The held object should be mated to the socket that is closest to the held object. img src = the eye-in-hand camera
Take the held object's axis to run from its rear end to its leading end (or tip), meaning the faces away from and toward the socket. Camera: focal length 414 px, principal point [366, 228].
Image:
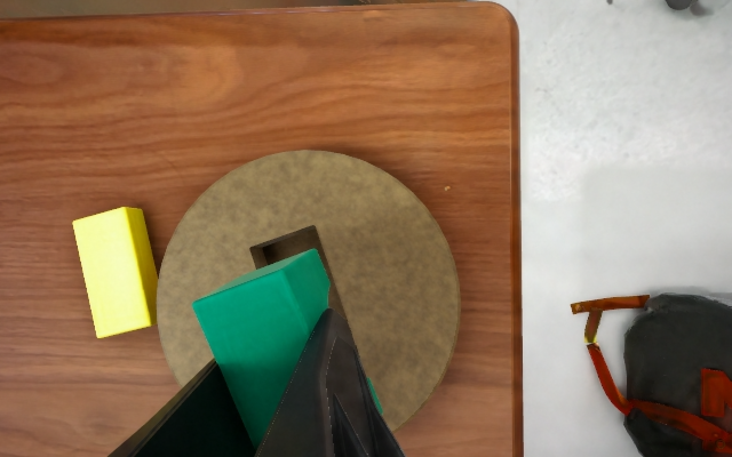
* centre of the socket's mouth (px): [304, 302]
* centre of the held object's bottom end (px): [312, 343]
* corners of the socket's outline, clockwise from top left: [248, 247], [314, 224], [361, 359], [293, 382]
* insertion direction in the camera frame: [0.07, 0.04, 1.00]
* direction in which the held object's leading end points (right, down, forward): [0.18, -0.15, 0.97]

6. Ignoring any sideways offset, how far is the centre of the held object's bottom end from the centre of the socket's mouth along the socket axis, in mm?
Unclear from nearly end-on: about 28 to 47 mm. A look from the side would settle it.
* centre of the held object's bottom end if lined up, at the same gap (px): [277, 319]
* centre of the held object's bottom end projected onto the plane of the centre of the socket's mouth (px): [331, 321]

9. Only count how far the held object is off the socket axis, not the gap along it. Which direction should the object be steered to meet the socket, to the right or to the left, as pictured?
It should be steered to the left.

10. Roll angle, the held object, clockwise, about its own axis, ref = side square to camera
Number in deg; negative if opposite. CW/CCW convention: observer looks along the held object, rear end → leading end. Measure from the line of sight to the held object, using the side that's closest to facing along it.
+33

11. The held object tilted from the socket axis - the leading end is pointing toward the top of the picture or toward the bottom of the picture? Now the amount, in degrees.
11° up

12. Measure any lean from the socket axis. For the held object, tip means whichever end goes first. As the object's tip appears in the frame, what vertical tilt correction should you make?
Tip tilted down

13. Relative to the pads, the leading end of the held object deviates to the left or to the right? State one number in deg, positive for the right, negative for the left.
+1

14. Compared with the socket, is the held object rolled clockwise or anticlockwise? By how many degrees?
1° anticlockwise

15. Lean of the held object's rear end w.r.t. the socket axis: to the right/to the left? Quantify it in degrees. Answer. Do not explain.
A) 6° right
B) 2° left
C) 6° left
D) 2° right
C

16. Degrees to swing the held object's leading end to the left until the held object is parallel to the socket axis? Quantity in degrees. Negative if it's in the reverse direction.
+6

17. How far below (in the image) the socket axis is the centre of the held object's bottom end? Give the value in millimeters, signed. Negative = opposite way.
+8

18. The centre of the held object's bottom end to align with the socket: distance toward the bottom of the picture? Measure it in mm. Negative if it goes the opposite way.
-8
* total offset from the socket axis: 14 mm
